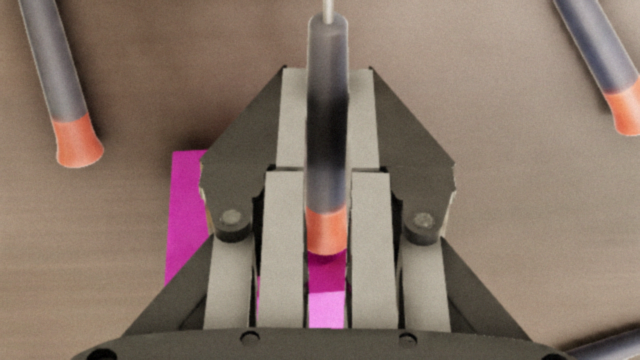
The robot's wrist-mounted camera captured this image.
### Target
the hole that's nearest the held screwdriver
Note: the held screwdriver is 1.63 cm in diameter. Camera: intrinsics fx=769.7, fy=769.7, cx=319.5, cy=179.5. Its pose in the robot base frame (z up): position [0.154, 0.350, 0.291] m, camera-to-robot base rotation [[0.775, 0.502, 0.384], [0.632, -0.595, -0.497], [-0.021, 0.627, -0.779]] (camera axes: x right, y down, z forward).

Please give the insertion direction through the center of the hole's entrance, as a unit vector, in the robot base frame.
[0.62, -0.78, 0.00]
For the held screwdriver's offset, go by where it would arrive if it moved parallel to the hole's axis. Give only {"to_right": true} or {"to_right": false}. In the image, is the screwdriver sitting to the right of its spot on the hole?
{"to_right": true}
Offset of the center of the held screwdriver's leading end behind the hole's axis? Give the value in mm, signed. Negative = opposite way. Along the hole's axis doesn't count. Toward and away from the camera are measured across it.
0.5
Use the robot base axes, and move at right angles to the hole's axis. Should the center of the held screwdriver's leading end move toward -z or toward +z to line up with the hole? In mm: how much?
+z, 0.5 mm
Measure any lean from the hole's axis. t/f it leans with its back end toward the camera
true
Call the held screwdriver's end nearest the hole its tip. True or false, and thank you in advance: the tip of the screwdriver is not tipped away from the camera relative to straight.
False
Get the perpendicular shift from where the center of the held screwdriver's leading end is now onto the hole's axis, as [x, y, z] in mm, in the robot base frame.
[-2.6, -2.0, 0.5]
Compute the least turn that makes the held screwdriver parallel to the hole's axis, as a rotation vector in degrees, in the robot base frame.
[-8, -6, 0]
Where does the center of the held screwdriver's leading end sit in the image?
(325, 234)
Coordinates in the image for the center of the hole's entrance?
(314, 245)
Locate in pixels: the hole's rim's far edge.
(314, 225)
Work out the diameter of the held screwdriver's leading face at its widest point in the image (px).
54 px
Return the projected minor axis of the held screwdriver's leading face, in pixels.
43 px
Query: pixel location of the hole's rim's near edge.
(313, 266)
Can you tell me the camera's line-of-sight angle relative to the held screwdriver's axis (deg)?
37 degrees
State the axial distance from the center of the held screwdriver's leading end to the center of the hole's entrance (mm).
3.9 mm
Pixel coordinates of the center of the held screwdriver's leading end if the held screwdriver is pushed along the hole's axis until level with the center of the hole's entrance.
(325, 244)
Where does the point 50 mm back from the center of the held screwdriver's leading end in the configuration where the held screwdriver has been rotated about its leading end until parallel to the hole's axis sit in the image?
(328, 94)
